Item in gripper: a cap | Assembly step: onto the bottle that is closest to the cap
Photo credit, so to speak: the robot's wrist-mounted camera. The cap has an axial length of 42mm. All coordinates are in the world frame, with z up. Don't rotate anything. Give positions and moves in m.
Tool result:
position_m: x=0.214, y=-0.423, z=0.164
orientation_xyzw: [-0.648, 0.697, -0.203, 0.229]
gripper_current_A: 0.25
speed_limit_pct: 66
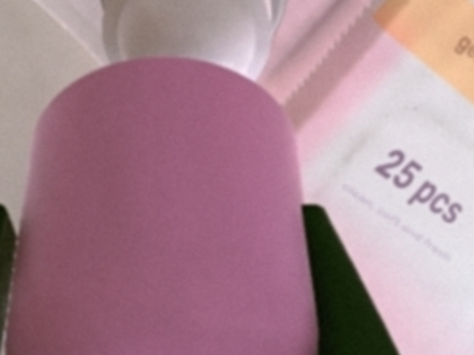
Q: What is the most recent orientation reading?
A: [-0.648, 0.697, -0.203, 0.229]

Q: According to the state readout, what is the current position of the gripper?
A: x=0.214, y=-0.423, z=0.164
